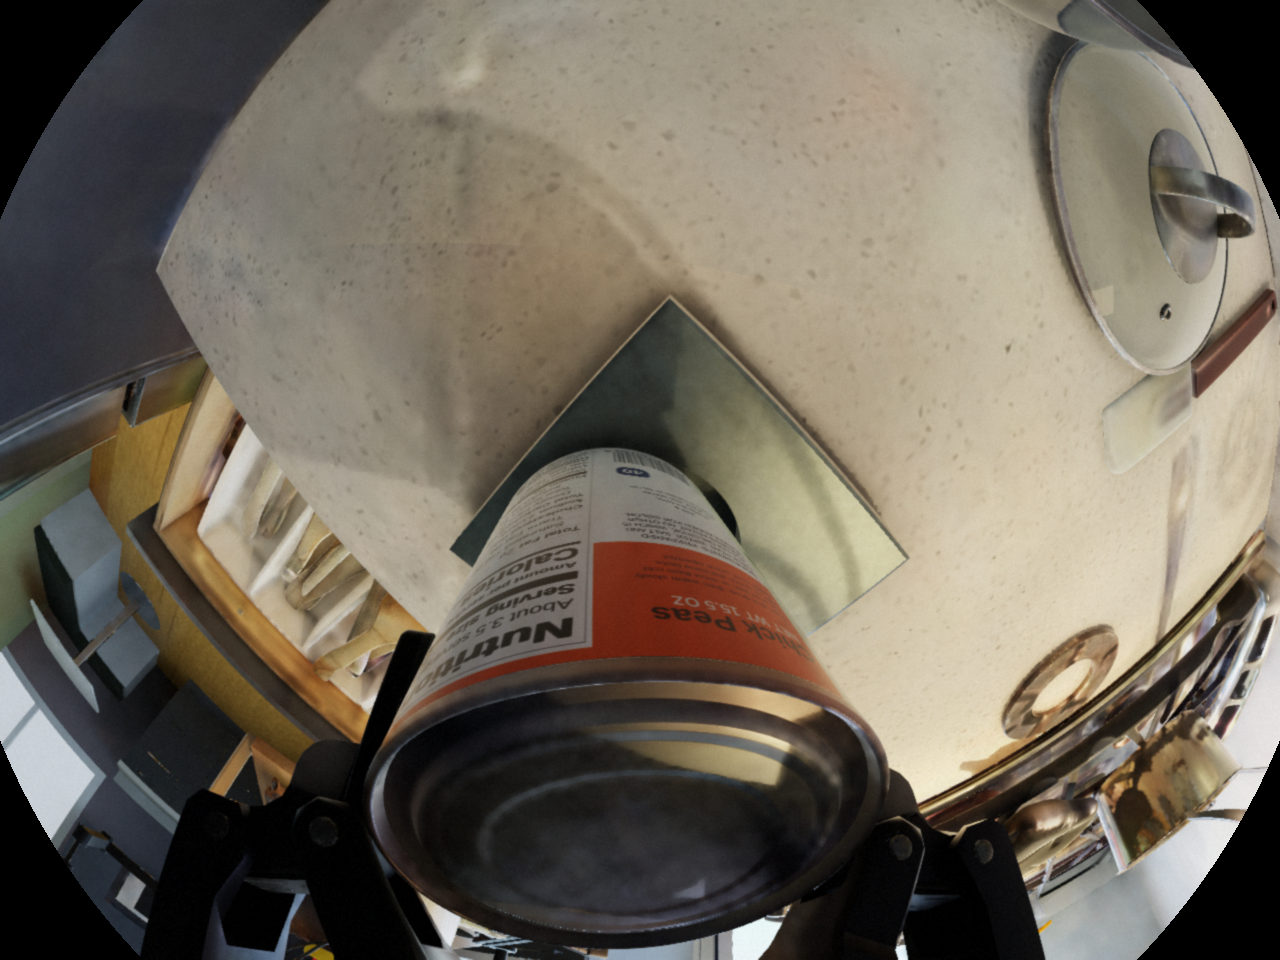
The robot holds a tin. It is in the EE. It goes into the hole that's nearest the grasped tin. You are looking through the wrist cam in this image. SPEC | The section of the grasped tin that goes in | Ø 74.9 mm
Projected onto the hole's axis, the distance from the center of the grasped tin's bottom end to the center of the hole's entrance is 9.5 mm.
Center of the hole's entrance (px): [634, 554]
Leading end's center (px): [608, 556]
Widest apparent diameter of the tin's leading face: 219 px
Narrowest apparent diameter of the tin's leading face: 200 px
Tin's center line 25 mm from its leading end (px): [611, 591]
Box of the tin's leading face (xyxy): [499, 446, 717, 647]
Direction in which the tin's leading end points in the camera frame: [-0.09, -0.25, 0.96]
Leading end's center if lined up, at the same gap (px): [632, 570]
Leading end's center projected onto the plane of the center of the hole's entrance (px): [612, 541]

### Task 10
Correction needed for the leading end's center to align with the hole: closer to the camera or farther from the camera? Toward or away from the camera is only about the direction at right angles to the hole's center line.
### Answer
Farther

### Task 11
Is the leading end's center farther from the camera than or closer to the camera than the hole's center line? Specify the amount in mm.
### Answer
3.8 mm closer

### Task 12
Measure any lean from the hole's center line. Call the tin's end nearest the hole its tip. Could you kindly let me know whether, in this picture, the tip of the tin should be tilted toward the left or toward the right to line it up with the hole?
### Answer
The tip should be tilted toward the right.

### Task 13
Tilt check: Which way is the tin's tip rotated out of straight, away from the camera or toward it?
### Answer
The tip is rotated 11° away from the camera.

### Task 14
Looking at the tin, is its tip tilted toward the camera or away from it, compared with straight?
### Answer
away

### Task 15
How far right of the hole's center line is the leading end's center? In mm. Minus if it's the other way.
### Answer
-8.7

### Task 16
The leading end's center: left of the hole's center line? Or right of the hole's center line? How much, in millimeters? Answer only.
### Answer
8.7 mm left
